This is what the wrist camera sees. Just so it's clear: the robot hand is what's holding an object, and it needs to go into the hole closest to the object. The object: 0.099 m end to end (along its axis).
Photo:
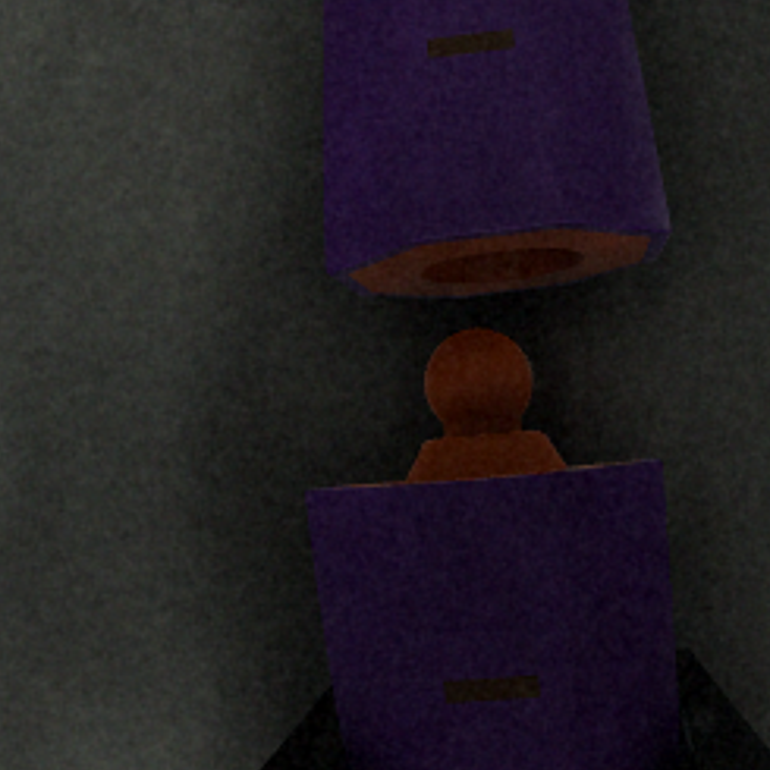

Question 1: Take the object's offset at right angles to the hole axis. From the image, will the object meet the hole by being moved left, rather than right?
No

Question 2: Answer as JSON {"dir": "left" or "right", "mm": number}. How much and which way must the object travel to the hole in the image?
{"dir": "right", "mm": 3.6}

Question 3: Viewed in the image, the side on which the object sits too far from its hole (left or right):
Left
